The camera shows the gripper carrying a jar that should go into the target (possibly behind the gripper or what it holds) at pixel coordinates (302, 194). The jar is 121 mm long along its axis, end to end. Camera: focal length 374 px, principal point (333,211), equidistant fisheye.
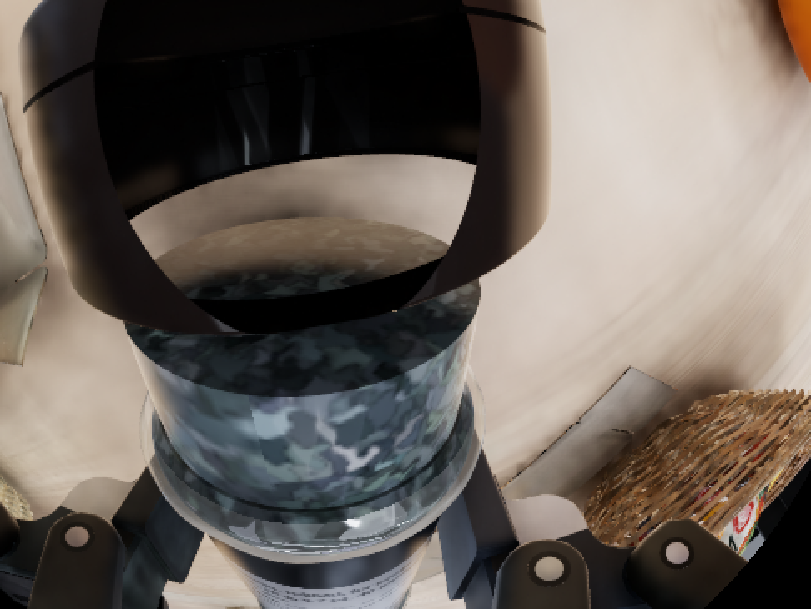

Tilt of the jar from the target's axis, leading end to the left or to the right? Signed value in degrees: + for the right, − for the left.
6

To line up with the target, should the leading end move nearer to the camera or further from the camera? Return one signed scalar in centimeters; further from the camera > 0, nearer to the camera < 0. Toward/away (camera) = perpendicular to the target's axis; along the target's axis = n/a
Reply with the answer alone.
0.0

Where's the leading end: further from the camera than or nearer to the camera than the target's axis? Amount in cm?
0.0 cm

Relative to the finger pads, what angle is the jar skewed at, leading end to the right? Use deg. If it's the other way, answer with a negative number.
0

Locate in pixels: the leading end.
(299,270)

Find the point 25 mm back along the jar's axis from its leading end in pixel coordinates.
(312,416)

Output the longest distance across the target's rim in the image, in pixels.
405

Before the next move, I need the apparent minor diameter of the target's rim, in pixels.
129

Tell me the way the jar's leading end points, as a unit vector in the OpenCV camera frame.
[-0.03, -0.96, -0.29]

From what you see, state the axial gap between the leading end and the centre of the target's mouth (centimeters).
0.9

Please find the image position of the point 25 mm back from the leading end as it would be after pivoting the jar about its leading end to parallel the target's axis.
(328,412)

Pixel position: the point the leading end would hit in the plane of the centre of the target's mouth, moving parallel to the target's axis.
(285,196)

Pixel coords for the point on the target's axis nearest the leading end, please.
(315,269)

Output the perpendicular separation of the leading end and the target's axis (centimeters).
0.2
